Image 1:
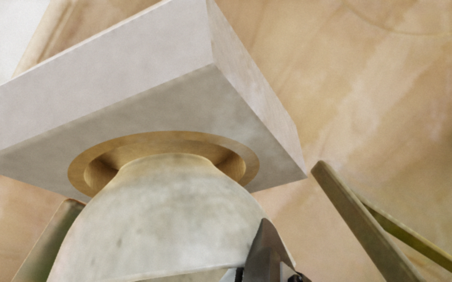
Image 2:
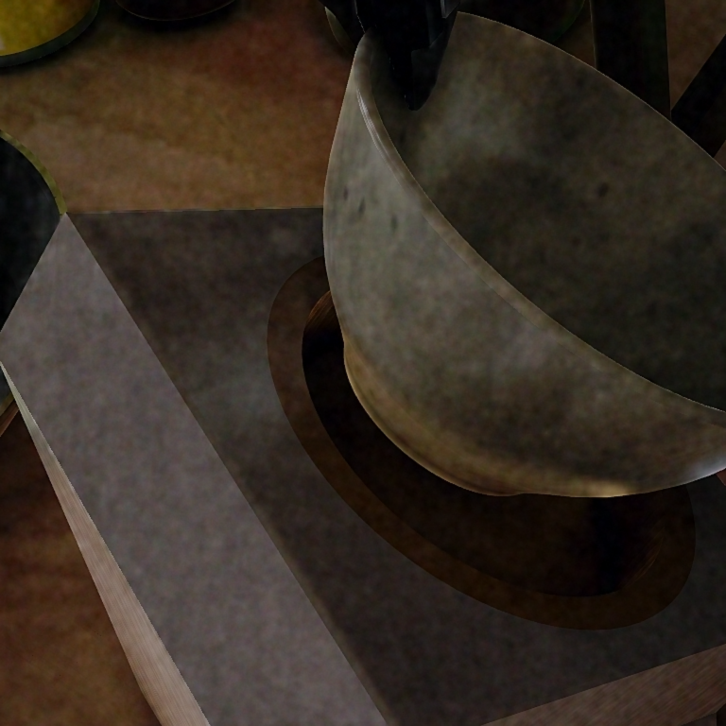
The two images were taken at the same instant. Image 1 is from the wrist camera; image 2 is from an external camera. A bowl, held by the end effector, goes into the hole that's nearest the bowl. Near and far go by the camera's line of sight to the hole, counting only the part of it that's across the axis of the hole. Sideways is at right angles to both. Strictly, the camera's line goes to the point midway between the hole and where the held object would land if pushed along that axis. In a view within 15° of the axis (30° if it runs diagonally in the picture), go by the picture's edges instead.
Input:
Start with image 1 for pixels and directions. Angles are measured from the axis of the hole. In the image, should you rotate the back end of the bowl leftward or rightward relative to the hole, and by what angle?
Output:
Leftward, 2°
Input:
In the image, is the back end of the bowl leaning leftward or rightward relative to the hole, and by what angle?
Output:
Rightward, 2°
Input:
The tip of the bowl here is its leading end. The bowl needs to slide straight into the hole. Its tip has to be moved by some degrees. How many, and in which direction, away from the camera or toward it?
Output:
3 degrees, away from the camera.
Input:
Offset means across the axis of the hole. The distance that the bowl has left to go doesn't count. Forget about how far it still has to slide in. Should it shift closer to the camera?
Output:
No
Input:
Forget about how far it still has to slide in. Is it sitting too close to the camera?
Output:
Yes
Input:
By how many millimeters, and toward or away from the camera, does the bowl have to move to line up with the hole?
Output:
11 mm away from the camera.
